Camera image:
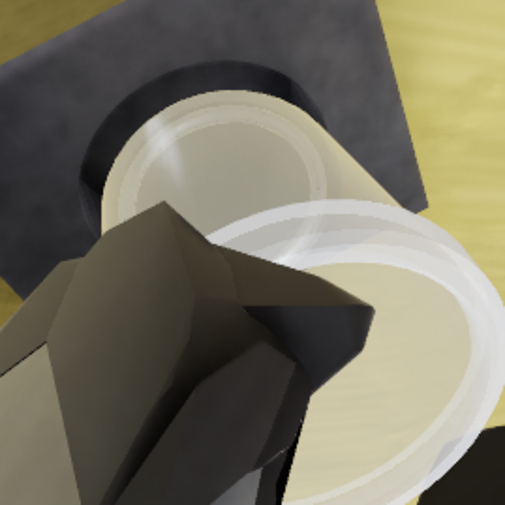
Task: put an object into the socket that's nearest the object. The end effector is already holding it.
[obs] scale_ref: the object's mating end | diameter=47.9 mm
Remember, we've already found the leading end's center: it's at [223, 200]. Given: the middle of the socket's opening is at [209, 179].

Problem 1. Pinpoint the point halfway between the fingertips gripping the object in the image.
[356, 331]

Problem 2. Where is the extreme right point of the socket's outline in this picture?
[325, 124]

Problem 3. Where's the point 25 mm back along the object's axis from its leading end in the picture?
[257, 278]

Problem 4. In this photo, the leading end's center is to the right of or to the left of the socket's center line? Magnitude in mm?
right, 0.6 mm

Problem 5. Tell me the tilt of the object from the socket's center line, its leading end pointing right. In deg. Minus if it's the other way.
1

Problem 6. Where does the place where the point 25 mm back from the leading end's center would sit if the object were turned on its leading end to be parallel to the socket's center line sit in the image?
[266, 291]

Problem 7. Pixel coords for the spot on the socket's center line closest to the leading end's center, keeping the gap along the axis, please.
[221, 203]

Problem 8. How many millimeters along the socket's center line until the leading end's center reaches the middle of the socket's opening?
7.5 mm

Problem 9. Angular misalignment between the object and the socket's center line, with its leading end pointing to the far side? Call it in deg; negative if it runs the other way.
8

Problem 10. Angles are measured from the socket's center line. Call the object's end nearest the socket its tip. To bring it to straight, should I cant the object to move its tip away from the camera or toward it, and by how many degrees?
Tip toward the camera, 8°

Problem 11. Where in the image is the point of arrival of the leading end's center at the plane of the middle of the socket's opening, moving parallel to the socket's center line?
[211, 176]
